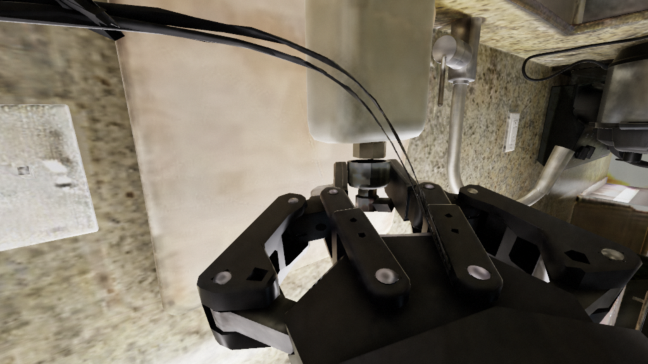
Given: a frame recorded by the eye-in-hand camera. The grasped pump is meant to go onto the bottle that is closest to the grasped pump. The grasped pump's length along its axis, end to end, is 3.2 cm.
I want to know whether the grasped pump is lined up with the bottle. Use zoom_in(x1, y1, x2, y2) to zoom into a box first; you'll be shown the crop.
zoom_in(310, 130, 410, 230)
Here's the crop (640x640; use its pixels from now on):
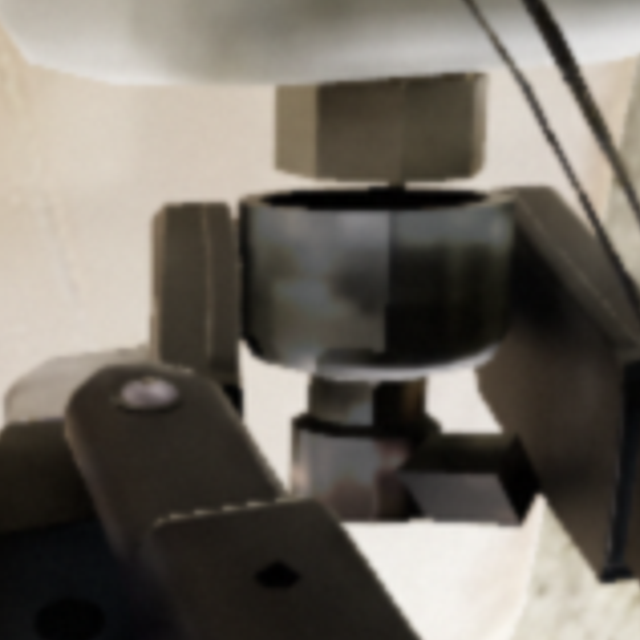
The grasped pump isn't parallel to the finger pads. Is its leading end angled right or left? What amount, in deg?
right, 3°
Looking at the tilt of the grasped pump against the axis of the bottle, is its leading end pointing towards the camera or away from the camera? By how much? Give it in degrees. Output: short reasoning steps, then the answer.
Leading end at (373, 192)
30 mm back along its center line: (362, 501)
If it were straight, that would be at (362, 498)
The difference has a component of 2.9 px towards the camera
At about 3.33 px/mm, that's 2.9 / 3.33 = 0.9 mm
Its back end leans asin(0.9 / 30) = 2° that way, so its leading end points away from the camera
So: away, 2°
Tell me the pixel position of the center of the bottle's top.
(378, 169)
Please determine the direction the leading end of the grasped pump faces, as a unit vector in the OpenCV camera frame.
[0.00, -0.98, -0.20]
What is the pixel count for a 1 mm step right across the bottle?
10.7
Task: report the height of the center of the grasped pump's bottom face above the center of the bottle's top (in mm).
1.8 mm
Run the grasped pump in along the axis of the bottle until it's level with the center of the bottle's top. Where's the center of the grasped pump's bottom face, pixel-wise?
(374, 173)
